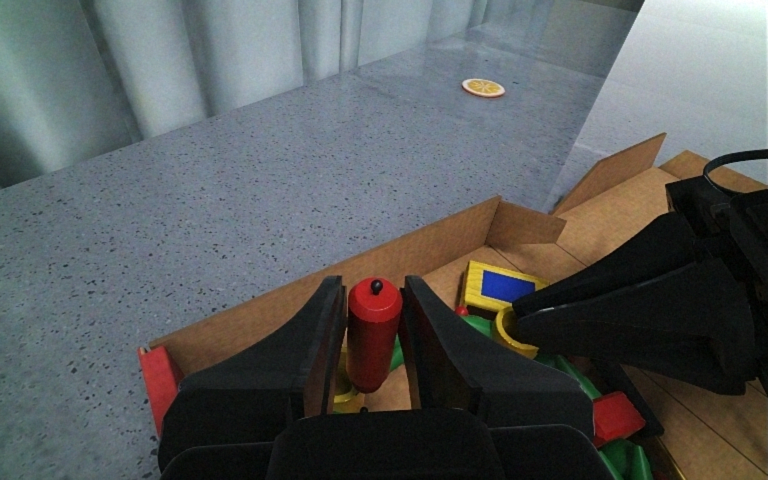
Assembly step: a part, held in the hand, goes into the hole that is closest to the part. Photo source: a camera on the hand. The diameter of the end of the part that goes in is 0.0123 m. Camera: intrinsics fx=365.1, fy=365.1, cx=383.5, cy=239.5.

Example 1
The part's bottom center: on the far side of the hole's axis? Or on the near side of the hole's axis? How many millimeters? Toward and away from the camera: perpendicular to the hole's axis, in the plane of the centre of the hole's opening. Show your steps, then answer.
Bottom at [366, 379], hole at [337, 372]
Gap along the axis ≈ 5.1 mm
Pushed straight in, it lands at [366, 385]
Its miss has a component of 12.5 px to the near side
Scale that way ≈ 2.42 px/mm
Offset = 12.5 / 2.42 = 5.2 mm
So: Near side, 5.2 mm

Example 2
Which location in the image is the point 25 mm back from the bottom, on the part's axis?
[370, 345]

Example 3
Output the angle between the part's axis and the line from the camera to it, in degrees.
26°

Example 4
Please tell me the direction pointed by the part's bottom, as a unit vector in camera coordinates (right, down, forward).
[-0.08, 0.73, 0.68]

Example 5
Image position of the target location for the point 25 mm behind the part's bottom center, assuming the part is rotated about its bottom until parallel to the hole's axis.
[370, 345]
